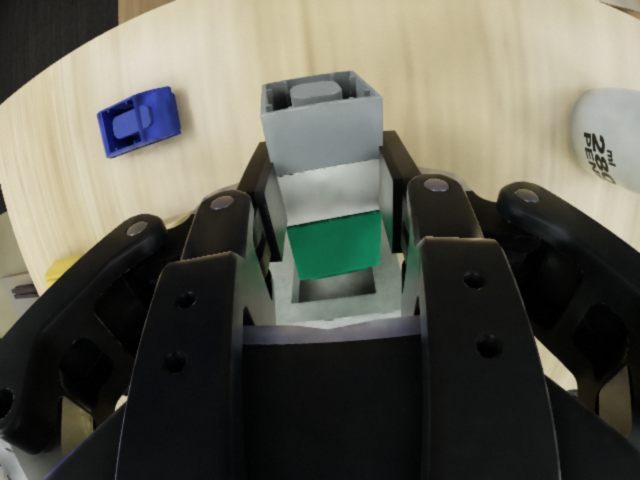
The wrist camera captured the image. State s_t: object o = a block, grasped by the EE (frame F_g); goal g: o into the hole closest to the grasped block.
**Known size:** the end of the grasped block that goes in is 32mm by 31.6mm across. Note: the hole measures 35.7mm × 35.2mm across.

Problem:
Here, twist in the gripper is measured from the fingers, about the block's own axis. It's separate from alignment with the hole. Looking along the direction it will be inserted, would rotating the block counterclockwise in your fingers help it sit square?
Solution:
No
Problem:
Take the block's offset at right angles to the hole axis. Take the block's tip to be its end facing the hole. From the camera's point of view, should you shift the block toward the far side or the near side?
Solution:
The near side
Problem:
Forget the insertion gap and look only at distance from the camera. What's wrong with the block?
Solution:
Too far from the camera.
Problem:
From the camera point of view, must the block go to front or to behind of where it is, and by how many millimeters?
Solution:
To front, 1.4 mm
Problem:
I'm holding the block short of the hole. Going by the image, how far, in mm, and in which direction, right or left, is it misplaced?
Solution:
2.3 mm, right
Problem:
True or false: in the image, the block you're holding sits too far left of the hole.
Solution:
False
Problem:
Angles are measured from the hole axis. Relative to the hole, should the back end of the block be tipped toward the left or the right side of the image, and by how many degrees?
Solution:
Toward the left side, 5.2 degrees
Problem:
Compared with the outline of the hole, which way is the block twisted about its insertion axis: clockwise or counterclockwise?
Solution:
It's twisted counterclockwise.
